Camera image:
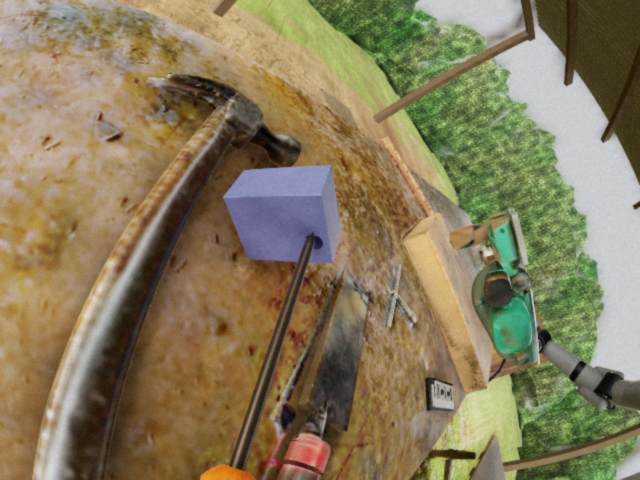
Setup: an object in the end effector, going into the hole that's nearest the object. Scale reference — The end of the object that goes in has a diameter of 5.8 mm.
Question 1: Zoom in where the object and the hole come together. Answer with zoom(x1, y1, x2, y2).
zoom(270, 190, 370, 290)
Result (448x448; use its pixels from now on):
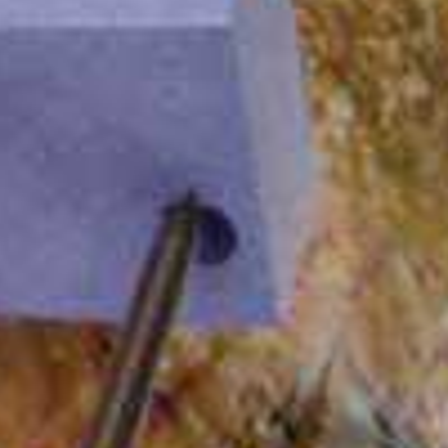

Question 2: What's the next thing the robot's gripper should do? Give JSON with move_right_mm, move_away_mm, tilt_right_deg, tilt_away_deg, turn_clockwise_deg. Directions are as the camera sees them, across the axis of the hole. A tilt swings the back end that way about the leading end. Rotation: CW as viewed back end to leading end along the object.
{"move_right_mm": 2.1, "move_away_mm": 7.7, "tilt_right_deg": 0, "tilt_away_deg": 0, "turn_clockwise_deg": 0}

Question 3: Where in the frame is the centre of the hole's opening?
(195, 234)

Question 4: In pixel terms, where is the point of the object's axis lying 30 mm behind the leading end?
(134, 367)

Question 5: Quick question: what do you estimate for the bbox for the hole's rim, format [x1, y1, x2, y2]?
[153, 201, 238, 265]

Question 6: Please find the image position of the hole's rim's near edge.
(205, 204)

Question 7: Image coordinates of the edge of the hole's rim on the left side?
(153, 220)

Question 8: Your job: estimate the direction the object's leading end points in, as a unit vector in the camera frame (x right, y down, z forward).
[0.20, -0.67, 0.72]

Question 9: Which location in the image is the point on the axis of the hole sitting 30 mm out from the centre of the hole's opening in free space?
(139, 408)

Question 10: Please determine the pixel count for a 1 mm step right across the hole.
7.6

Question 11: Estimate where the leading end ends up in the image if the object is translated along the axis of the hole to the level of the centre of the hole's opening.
(193, 188)
